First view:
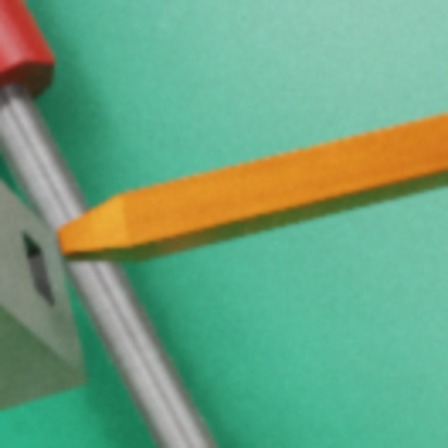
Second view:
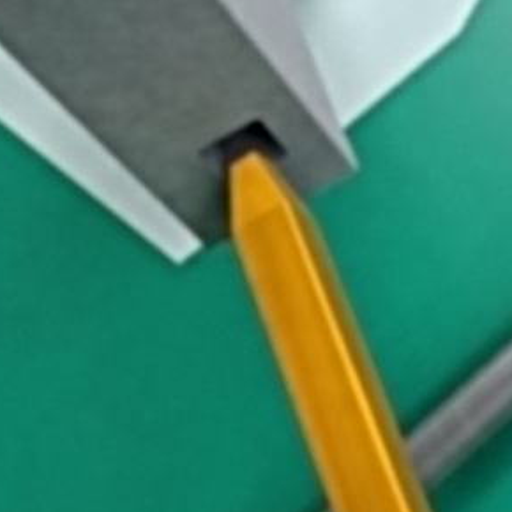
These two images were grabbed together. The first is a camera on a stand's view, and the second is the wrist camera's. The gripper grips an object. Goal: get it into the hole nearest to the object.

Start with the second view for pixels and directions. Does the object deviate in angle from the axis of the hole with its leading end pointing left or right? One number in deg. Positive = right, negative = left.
-2
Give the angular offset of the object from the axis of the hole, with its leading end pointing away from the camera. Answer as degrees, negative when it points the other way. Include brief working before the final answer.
Leading end at (248, 162)
20 mm back along its center line: (335, 388)
If it were straight, that would be at (322, 372)
The difference has a component of 21.5 px away from the camera
At about 7.37 px/mm, that's 21.5 / 7.37 = 2.9 mm
Its back end leans asin(2.9 / 20) = 8° that way, so its leading end points toward the camera
So: -8
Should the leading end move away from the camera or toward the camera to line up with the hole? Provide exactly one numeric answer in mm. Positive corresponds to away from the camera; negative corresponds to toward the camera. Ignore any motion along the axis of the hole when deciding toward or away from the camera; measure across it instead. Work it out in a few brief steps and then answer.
The second view: leading end at (248, 162), hole at (243, 152)
The first view: leading end at (60, 245), hole at (38, 269)
Let g be the gap along the axis, d the offset away from the second view's camera, and s the offset to the right in the second view
s ≈ 0.2 mm
In the second view it looks 0.9 mm out along the axis: 0.77 g + 0.63 d = 0.9
In the first view it looks 2.4 mm out along the axis: 0.98 g + 0.17 d + 0.13 s = 2.4
Solving: g = 2.8 mm, d = -1.9 mm
So: 1.9
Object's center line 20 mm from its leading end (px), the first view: (287, 189)
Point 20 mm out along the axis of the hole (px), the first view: (258, 199)
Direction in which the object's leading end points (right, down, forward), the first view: [-0.97, 0.24, 0.01]
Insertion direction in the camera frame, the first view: [-0.95, 0.29, 0.15]
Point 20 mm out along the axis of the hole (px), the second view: (313, 356)
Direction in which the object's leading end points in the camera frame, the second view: [-0.34, -0.80, 0.50]
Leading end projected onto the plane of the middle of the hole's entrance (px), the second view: (239, 136)
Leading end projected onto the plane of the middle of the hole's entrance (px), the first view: (30, 255)
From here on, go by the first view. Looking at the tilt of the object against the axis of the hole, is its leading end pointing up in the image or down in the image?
Up
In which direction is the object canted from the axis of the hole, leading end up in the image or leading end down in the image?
Up
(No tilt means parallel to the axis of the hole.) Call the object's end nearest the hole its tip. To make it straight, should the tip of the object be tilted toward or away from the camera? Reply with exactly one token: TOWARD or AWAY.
AWAY
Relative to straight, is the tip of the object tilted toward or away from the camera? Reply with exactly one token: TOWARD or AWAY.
TOWARD
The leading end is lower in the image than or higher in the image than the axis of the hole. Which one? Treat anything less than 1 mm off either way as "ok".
Higher
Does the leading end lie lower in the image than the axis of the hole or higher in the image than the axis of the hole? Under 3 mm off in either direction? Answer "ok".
ok
